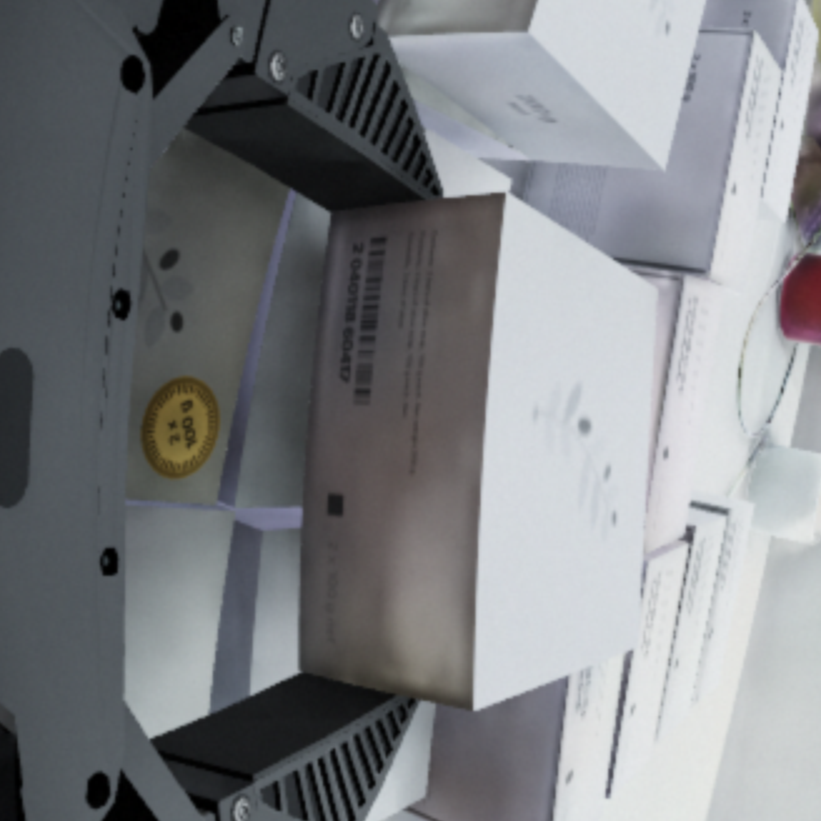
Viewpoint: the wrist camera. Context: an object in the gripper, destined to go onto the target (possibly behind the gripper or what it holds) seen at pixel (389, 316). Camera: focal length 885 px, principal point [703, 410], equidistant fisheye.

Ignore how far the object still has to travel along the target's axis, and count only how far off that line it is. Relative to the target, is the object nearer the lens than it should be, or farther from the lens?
Farther

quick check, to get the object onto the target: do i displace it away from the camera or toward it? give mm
toward the camera, 4.7 mm

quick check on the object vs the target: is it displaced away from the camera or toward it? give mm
away from the camera, 4.7 mm

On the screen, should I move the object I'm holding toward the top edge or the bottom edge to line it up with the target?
top

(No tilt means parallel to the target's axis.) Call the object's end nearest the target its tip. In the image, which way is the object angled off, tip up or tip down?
Tip down

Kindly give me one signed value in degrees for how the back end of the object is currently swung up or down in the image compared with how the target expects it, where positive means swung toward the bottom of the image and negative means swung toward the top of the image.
-9°

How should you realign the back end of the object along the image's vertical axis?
Tilt it down
